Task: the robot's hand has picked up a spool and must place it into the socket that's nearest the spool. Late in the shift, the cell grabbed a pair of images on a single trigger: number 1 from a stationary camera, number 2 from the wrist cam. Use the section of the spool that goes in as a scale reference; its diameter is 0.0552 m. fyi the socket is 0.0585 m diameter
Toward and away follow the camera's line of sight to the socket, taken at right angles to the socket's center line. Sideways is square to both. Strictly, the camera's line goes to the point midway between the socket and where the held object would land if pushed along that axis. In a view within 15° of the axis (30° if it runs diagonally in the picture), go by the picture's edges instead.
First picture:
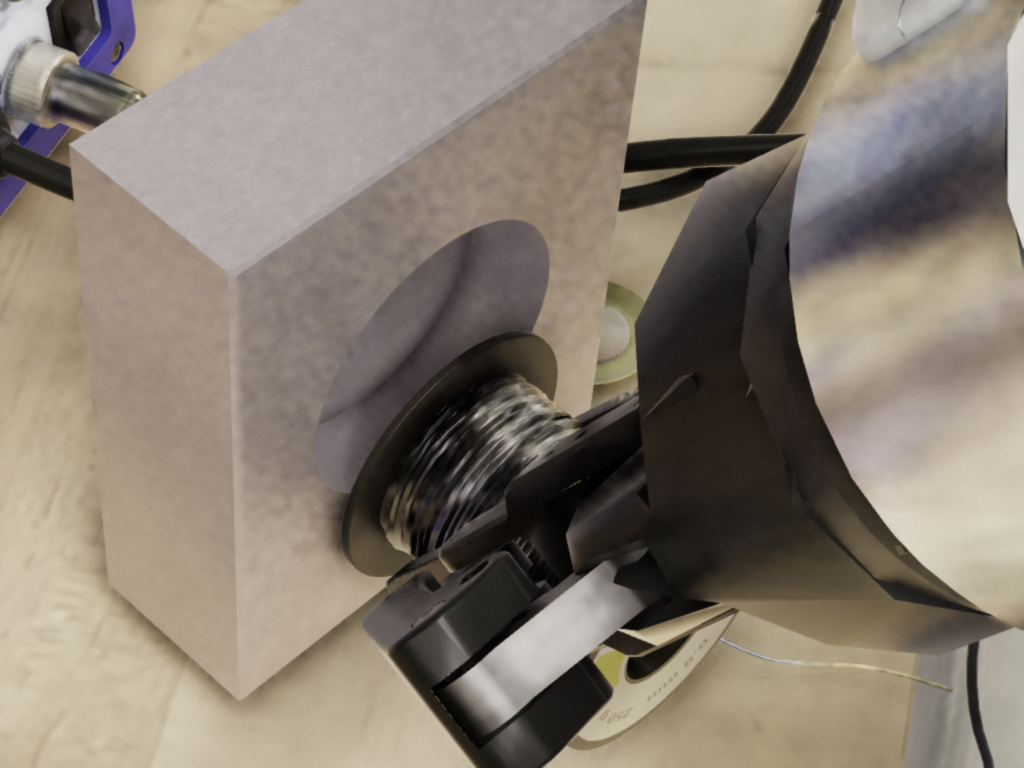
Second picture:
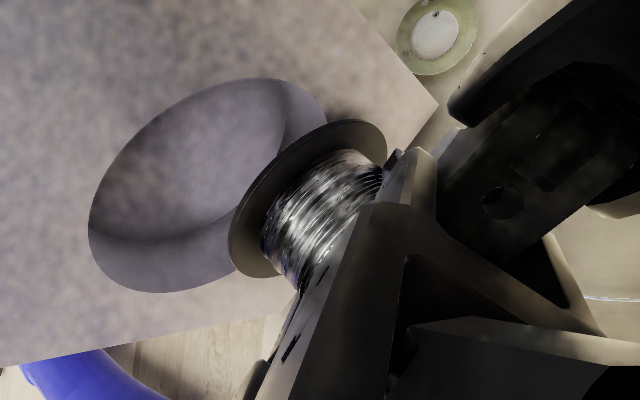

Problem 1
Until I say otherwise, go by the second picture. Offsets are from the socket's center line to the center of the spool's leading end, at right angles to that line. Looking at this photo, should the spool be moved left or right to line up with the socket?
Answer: It should be moved left.
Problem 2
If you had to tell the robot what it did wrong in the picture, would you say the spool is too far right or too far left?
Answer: I'd say it's too far right.
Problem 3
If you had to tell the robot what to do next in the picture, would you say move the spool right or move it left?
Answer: I'd say move it left.
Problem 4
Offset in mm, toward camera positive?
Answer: -25 mm
